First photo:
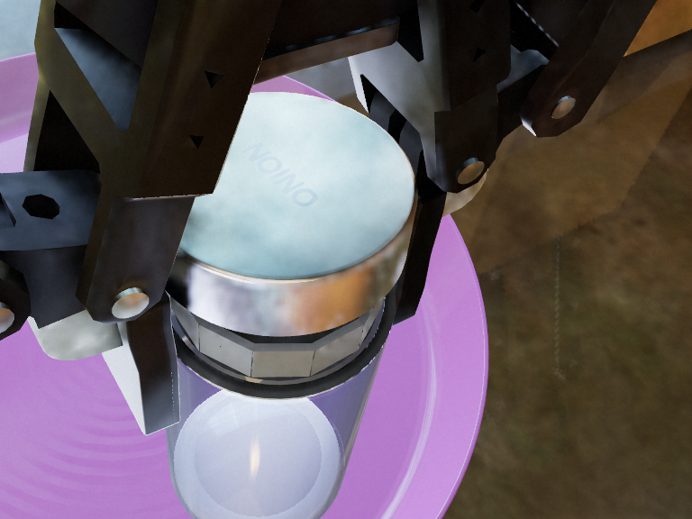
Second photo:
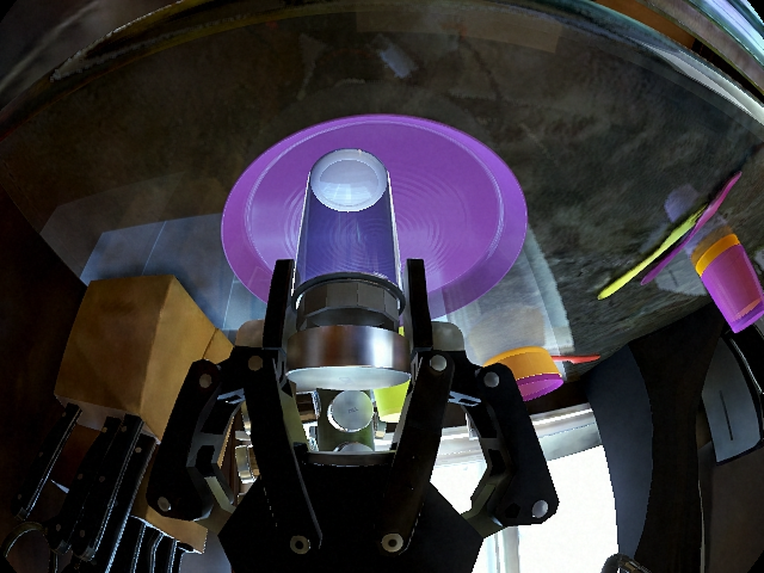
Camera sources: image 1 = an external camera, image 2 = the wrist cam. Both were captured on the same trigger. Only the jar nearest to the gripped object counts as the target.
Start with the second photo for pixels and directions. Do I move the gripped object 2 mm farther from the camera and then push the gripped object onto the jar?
No. That move goes the wrong way. Swing the gripped object's rear end 6.9° closer to the camera, pivoting on its leading end. Move the gripped object 2 mm closer to the camera. Then guide it straight on.
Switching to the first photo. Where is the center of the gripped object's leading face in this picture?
(277, 232)
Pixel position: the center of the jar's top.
(280, 256)
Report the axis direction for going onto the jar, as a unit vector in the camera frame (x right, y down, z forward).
[-0.12, 0.57, 0.81]
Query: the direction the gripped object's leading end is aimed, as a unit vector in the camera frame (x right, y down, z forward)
[-0.09, 0.66, 0.74]
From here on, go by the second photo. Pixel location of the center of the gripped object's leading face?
(348, 346)
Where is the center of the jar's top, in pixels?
(348, 331)
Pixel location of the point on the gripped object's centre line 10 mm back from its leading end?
(348, 373)
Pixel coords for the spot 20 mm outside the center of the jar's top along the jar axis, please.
(349, 385)
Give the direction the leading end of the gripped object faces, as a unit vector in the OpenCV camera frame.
[-0.03, -0.89, 0.46]
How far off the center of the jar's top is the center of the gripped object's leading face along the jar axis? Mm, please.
5 mm
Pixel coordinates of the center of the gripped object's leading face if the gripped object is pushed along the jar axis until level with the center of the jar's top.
(348, 333)
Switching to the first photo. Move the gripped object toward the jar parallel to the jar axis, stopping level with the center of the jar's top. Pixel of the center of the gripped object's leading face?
(275, 249)
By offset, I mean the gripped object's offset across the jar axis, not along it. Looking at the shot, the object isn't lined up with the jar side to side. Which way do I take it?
Right
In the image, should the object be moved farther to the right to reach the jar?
Yes
